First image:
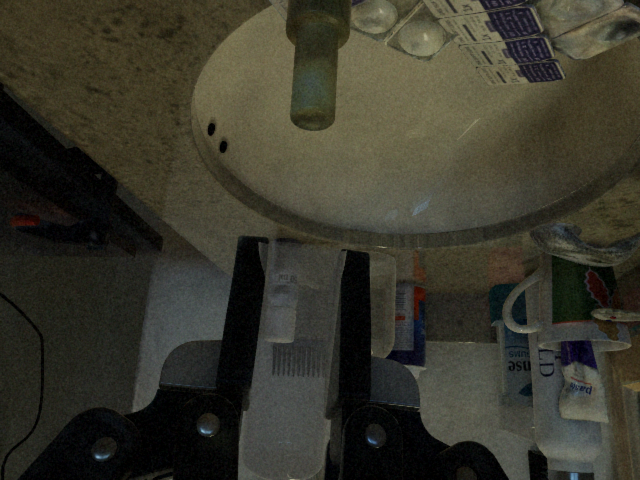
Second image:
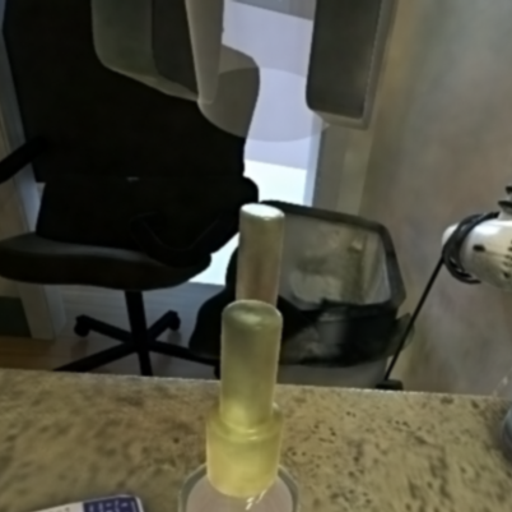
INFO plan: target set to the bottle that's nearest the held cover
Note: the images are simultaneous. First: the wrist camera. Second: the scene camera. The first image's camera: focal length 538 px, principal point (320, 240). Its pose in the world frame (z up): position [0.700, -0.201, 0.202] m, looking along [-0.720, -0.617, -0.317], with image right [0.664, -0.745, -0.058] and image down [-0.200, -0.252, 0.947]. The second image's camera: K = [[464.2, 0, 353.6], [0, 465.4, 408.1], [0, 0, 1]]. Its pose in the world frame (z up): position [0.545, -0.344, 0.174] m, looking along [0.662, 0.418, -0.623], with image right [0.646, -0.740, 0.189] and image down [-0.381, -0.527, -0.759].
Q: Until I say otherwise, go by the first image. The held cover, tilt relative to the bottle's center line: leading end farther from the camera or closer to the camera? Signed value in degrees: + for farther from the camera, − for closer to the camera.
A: -21

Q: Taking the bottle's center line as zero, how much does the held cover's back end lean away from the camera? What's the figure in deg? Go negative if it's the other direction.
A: 21

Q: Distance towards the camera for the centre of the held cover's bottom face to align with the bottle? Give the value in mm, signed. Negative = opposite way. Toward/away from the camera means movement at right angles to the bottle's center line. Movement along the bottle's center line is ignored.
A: -2.7

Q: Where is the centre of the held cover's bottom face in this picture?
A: (302, 245)

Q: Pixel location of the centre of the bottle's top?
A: (312, 121)

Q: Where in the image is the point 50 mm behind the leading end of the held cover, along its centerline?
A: (282, 449)

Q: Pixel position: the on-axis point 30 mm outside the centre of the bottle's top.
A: (304, 227)

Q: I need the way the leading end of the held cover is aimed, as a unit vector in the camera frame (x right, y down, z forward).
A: [0.10, -0.99, -0.04]

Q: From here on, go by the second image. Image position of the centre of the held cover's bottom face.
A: (267, 102)

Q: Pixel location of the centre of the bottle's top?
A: (253, 312)

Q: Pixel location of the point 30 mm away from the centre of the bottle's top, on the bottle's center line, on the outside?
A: (263, 146)

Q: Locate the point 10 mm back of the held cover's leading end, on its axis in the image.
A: (266, 26)

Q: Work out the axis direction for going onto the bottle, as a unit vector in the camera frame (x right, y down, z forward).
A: [-0.19, 0.76, 0.62]

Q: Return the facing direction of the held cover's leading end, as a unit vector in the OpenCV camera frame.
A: [-0.14, 0.50, 0.86]

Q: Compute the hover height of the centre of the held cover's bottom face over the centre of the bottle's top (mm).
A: 35.7 mm

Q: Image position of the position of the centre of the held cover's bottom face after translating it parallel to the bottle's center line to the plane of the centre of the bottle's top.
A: (255, 306)

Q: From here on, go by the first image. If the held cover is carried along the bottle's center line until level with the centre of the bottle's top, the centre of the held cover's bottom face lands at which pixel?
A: (312, 116)
